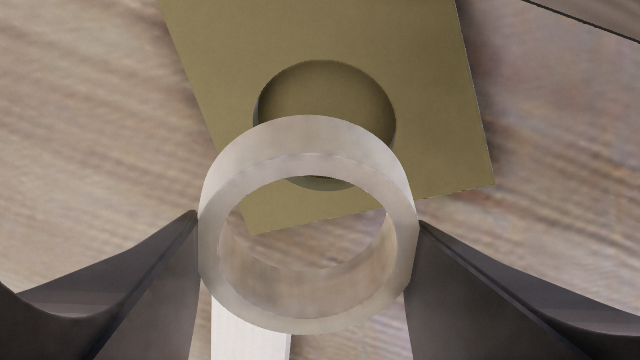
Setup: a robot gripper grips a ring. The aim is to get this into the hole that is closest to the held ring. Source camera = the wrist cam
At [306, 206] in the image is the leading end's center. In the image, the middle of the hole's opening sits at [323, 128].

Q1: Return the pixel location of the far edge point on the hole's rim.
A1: [308, 189]

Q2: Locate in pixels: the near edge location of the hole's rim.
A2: [340, 61]

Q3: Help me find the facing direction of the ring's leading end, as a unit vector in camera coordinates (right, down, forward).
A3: [-0.04, -0.52, 0.85]

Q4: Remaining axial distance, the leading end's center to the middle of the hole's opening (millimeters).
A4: 90.8 mm

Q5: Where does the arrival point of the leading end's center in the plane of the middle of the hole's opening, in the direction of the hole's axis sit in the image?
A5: [342, 59]

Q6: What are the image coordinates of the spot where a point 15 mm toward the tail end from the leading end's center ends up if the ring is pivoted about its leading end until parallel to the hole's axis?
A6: [296, 247]

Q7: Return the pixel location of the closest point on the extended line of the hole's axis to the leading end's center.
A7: [281, 298]

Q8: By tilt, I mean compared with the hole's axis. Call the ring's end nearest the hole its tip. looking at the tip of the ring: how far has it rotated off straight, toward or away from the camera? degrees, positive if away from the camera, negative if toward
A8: -2°

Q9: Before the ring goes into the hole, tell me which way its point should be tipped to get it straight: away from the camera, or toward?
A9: Away

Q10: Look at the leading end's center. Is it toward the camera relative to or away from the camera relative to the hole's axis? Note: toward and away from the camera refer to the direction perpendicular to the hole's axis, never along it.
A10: toward
